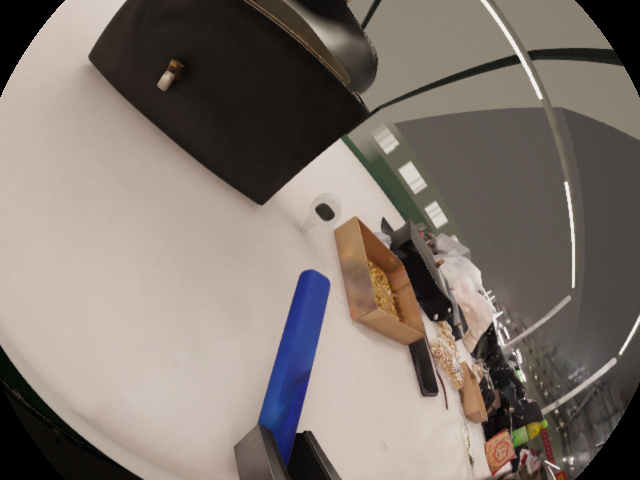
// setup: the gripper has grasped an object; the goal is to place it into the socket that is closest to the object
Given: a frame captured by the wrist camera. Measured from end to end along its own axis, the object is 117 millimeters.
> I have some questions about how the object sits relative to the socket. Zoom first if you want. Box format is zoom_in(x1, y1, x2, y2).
zoom_in(210, 150, 470, 410)
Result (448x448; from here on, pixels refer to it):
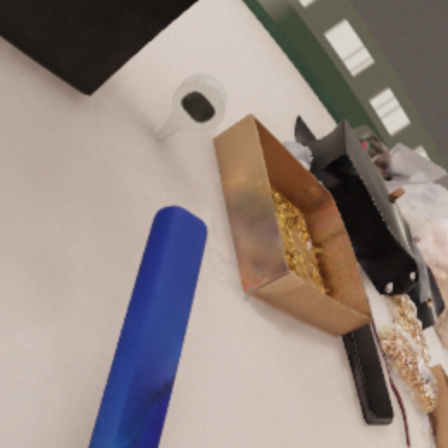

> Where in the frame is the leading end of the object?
(183, 212)

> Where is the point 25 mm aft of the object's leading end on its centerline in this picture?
(167, 278)

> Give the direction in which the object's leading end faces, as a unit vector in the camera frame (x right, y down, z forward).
[0.21, -0.79, 0.58]

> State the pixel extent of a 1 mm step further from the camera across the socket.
1.5

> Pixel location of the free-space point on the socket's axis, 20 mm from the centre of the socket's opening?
(193, 119)

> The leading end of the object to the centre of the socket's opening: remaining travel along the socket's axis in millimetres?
Hard to tell from this far: roughly 104 to 130 mm. A closer look would help.

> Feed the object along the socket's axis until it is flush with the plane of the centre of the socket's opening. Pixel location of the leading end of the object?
(215, 101)

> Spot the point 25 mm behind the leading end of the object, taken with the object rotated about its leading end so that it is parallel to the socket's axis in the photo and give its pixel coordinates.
(170, 258)

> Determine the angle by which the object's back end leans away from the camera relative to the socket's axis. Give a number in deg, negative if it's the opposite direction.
27

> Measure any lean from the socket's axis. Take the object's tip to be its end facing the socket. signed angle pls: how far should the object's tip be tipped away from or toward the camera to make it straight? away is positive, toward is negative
+27°

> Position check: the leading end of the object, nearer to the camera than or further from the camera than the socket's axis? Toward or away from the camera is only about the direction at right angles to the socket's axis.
nearer

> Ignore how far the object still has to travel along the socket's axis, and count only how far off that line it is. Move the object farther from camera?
Yes

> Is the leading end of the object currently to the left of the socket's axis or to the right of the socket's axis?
right

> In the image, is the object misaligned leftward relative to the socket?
No
